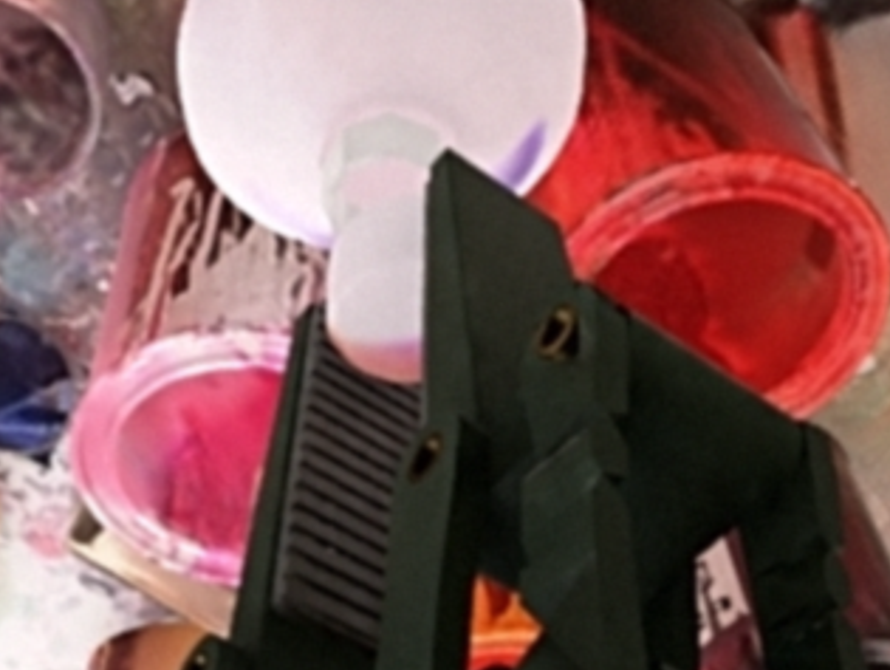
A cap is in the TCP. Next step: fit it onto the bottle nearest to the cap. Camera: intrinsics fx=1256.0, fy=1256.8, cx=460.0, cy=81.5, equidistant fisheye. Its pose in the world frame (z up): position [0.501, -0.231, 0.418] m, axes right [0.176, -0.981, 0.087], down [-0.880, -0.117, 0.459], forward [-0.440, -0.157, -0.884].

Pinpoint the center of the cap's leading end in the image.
(413, 264)

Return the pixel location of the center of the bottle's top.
(390, 207)

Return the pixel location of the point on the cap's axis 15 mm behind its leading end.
(415, 318)

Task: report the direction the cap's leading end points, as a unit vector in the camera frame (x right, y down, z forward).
[-0.06, -0.44, 0.90]

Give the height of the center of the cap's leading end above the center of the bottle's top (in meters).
0.0056 m

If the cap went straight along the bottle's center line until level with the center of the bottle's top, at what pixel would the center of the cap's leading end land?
(411, 244)

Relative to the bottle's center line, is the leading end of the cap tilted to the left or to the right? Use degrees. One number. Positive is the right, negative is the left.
2

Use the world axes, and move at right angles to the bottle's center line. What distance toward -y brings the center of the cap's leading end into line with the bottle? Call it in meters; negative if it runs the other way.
-0.0046

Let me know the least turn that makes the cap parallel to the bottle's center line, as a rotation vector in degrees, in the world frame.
[2, -1, 0]

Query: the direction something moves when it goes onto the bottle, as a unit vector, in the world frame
[0.00, 0.00, -1.00]

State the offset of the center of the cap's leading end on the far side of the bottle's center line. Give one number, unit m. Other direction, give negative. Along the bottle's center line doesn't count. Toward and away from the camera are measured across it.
0.0077

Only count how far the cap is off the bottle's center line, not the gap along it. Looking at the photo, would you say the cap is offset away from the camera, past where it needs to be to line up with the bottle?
Yes

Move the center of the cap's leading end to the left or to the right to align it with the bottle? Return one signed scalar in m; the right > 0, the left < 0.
-0.0029
